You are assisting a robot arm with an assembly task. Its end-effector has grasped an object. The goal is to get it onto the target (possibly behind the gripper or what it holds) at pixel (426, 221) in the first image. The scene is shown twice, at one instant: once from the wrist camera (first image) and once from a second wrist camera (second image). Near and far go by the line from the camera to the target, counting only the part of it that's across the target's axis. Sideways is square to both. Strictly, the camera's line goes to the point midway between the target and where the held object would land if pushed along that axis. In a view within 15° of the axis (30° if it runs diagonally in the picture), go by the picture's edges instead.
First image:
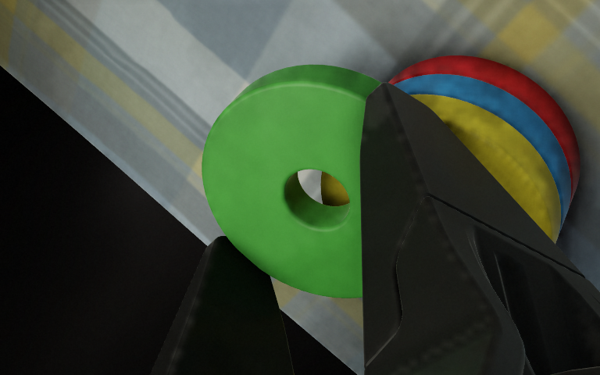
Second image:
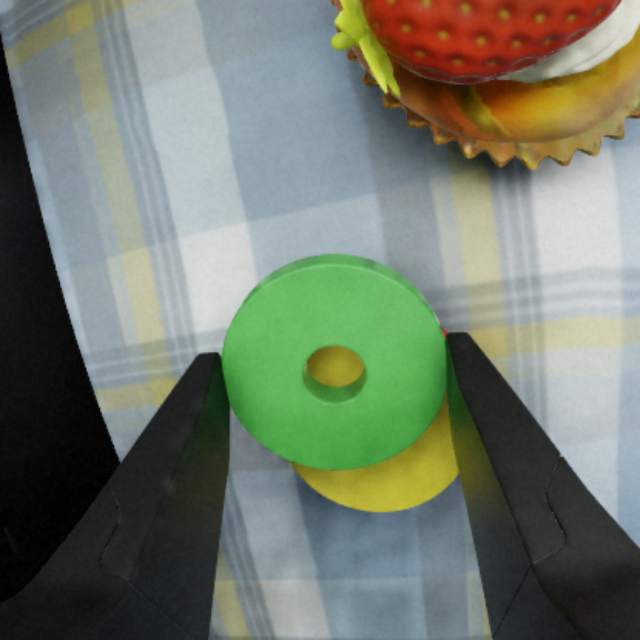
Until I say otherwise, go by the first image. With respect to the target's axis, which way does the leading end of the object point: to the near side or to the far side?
far side

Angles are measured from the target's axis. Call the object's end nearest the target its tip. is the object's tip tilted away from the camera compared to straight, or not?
yes

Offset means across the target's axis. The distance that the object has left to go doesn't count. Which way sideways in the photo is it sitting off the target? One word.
left

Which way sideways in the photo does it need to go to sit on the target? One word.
right

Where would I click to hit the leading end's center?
(329, 177)

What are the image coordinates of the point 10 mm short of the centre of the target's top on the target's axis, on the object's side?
(405, 255)

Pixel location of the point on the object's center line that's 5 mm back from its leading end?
(320, 191)

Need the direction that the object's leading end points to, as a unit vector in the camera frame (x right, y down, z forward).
[0.34, -0.52, 0.79]

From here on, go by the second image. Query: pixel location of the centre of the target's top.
(371, 429)

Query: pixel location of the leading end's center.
(335, 359)

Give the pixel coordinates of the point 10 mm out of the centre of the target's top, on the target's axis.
(363, 451)

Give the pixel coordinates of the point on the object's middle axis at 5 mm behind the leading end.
(335, 369)

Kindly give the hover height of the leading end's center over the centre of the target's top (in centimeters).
0.46 cm

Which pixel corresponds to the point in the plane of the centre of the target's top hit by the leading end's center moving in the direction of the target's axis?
(340, 352)

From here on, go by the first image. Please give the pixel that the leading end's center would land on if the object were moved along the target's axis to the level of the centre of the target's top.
(340, 164)

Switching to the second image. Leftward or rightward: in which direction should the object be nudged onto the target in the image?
Rightward

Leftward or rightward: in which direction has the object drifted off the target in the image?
Leftward
